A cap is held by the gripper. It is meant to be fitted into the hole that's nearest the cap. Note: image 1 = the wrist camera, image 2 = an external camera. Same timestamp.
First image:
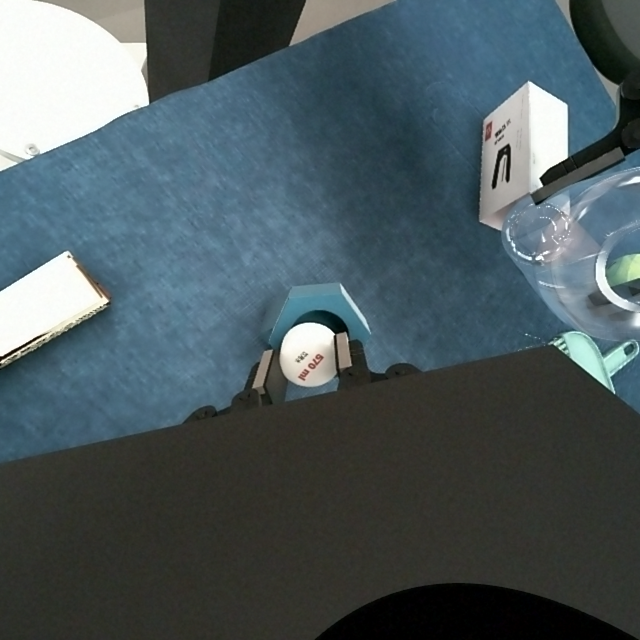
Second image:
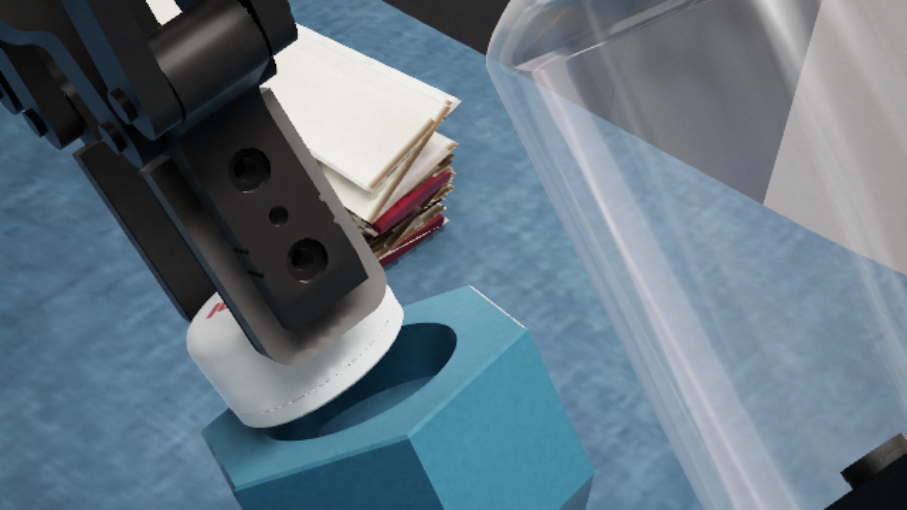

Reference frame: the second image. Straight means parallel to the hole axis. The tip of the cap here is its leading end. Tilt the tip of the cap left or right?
Left

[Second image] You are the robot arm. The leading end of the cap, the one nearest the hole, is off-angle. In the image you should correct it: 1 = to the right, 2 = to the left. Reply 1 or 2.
2

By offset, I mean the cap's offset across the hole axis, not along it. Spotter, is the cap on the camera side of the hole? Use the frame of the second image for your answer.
No

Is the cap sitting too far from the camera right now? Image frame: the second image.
Yes

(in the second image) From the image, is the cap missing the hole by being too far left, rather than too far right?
Yes

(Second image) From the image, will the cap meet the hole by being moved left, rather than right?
No

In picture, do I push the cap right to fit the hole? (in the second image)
Yes
